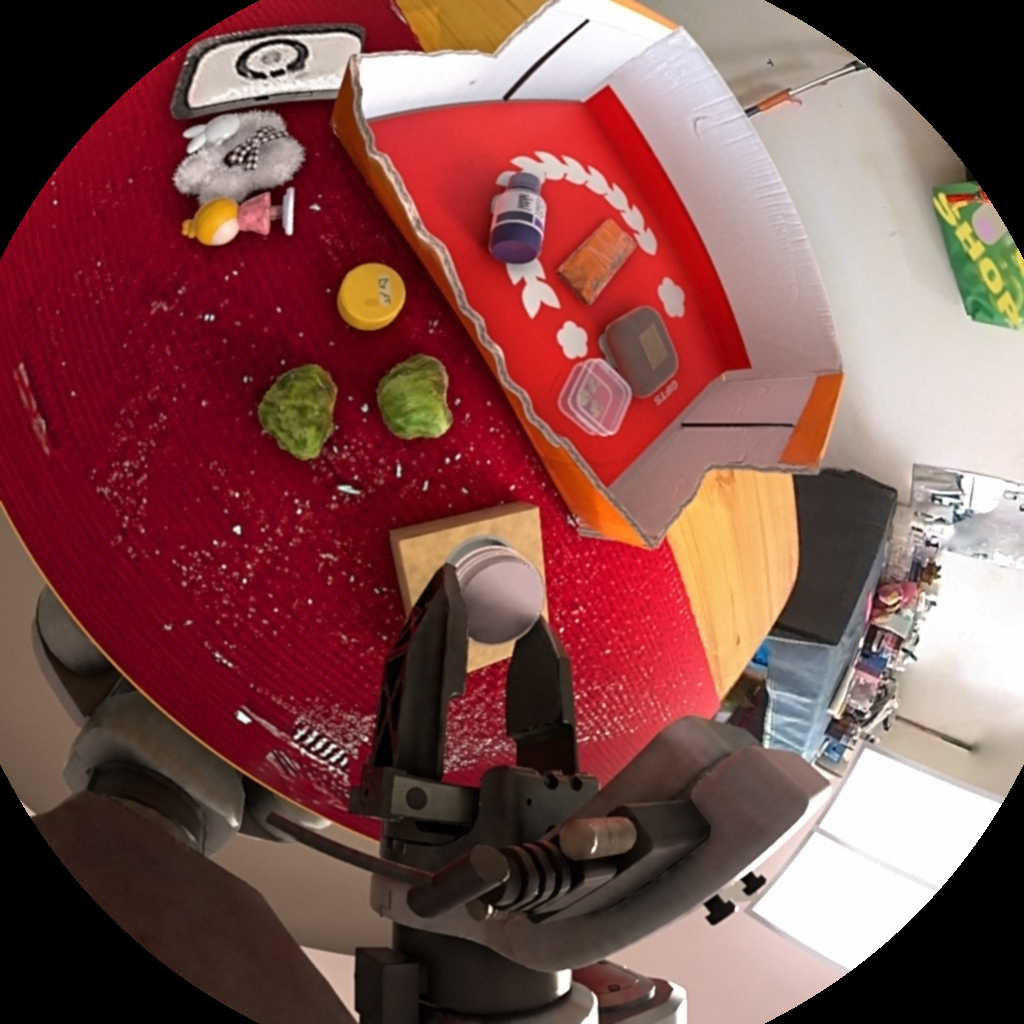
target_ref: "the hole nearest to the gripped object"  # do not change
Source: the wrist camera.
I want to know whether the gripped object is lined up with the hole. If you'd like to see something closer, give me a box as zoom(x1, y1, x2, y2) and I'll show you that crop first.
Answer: zoom(380, 430, 630, 680)
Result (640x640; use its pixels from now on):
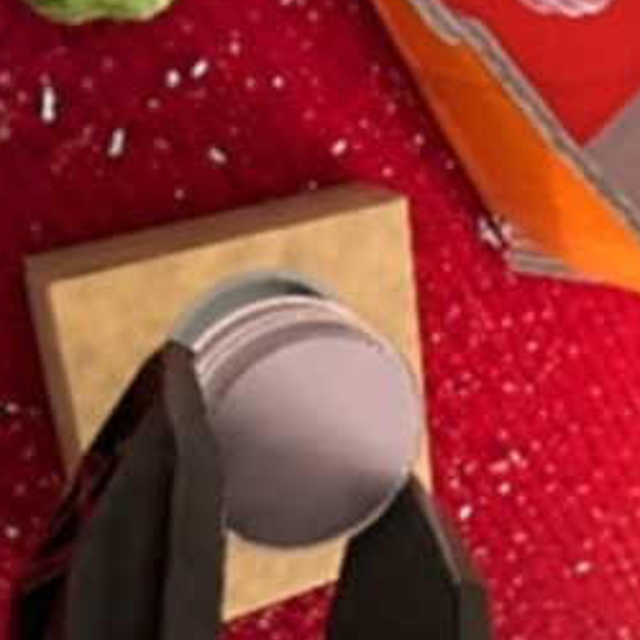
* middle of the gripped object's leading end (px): [278, 410]
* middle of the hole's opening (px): [261, 380]
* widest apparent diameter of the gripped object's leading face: 242 px
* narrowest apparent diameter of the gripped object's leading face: 203 px
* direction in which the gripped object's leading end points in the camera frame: [-0.42, -0.24, 0.88]
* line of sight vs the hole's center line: 31°
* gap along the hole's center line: 3.61 cm
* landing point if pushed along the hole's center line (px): [194, 346]
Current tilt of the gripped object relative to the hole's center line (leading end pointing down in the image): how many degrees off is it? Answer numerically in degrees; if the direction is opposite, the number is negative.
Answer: -4
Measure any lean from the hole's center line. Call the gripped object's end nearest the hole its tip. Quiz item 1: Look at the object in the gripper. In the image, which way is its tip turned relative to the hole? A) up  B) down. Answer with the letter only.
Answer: A
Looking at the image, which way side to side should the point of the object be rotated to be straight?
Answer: Left
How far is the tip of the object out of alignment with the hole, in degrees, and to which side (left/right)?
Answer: 4 degrees, right
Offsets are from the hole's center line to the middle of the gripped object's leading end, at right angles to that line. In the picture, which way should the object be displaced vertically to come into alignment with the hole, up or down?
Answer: Down
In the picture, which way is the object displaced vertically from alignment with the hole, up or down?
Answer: Up
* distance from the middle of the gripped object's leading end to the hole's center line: 1.63 cm
